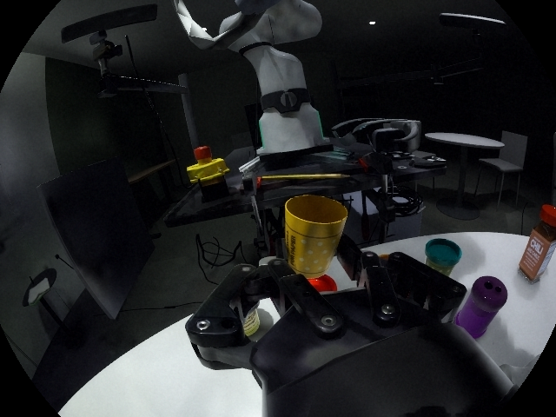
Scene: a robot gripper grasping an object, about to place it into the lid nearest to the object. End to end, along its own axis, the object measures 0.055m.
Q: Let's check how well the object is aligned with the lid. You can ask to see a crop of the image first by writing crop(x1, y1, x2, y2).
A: crop(200, 200, 380, 380)
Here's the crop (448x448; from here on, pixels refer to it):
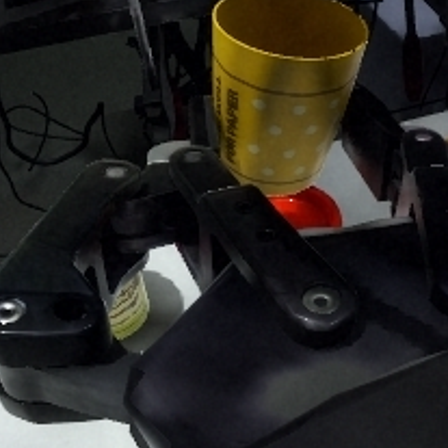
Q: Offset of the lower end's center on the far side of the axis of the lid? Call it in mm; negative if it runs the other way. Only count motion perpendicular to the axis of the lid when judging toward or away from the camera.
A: -6.0
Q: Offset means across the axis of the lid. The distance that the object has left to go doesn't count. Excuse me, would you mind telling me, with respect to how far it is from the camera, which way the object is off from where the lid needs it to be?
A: Too near the camera
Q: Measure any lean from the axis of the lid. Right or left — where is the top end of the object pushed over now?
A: It is pushed over to the right.
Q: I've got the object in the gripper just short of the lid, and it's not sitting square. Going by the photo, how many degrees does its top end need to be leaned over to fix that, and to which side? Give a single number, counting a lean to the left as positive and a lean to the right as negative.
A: 13°
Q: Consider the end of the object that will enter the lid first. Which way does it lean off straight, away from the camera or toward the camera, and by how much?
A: Away from the camera, 3°
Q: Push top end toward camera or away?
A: away
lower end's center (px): (268, 161)
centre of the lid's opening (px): (278, 222)
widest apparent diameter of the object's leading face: 106 px
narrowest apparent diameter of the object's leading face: 69 px
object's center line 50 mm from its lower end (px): (290, 34)
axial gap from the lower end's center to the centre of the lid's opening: 37.8 mm
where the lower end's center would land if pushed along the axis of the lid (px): (277, 233)
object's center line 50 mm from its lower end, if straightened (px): (251, 32)
